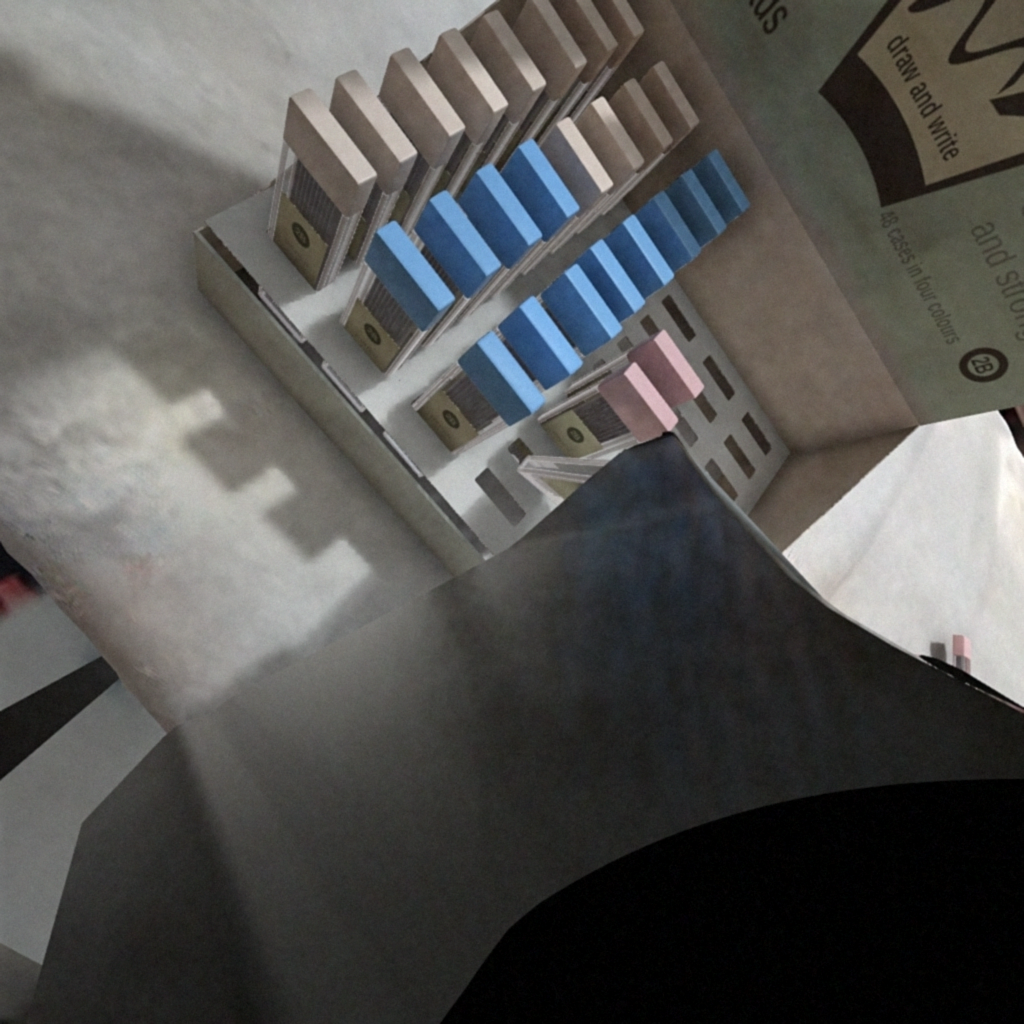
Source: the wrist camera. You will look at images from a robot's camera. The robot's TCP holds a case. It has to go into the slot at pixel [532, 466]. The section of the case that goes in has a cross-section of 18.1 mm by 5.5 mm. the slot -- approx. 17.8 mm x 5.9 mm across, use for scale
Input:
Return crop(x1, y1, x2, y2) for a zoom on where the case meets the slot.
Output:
crop(460, 370, 640, 550)
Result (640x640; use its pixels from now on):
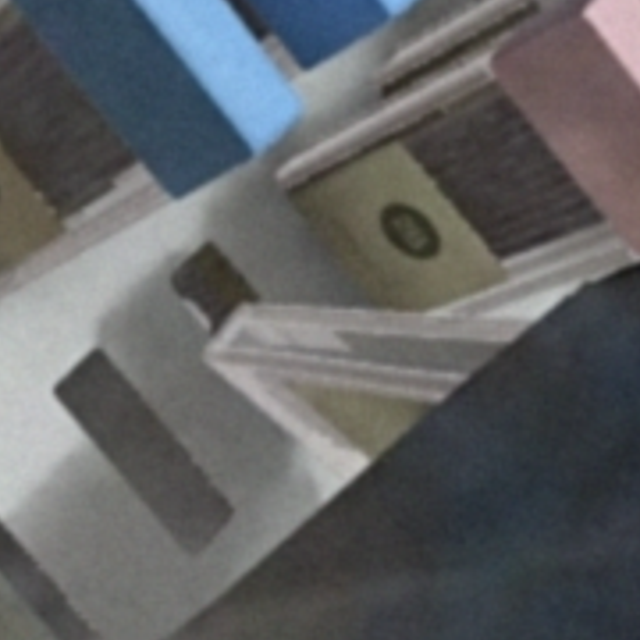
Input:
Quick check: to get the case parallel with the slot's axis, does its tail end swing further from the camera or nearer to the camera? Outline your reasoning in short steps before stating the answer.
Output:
Leading end at (301, 401)
20 mm back along its center line: (406, 420)
If it were straight, that would be at (450, 353)
The difference has a component of 56.5 px nearer to the camera
At about 11.86 px/mm, that's 56.5 / 11.86 = 4.8 mm
Its tail end leans asin(4.8 / 20) = 14° that way, so its leading end points further from the camera
Final answer: Further
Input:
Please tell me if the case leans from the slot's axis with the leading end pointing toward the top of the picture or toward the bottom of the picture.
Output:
Up
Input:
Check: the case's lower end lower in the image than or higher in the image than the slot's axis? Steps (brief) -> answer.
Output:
Leading end at (301, 401), slot at (256, 341)
Gap along the axis ≈ 6.1 mm
Pushed straight in, it lands at (263, 414)
Its miss has a component of 71.1 px toward the bottom of the picture
Scale that way ≈ 12.37 px/mm
Offset = 71.1 / 12.37 = 5.7 mm
Final answer: Lower
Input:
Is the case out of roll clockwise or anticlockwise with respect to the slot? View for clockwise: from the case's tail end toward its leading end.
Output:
Anticlockwise
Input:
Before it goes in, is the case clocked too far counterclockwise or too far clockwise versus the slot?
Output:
counterclockwise
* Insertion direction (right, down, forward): [-0.46, 0.12, 0.88]
